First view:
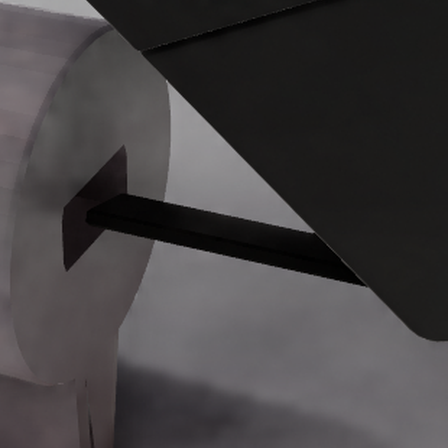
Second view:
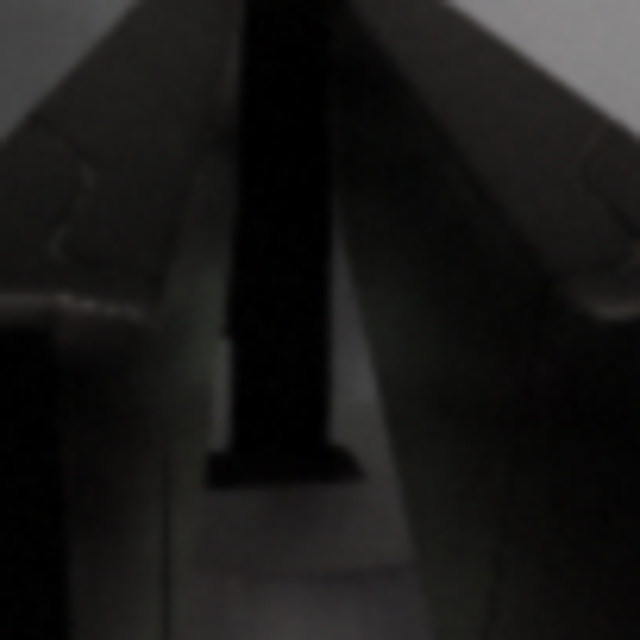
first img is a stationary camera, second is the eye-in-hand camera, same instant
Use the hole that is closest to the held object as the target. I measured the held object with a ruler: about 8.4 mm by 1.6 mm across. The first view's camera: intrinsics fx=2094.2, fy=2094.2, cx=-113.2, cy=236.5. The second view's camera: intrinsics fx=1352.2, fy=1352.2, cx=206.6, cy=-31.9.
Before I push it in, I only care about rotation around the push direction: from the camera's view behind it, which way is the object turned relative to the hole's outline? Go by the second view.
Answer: Clockwise

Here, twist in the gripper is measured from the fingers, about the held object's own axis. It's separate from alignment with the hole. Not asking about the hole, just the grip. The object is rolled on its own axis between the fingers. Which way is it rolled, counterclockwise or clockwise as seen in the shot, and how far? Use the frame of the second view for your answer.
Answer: Clockwise, 6°

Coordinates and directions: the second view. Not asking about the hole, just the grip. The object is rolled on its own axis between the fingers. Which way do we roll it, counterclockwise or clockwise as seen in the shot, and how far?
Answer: Counterclockwise, 6°

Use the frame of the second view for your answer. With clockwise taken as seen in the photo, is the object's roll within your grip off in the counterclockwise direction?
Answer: No
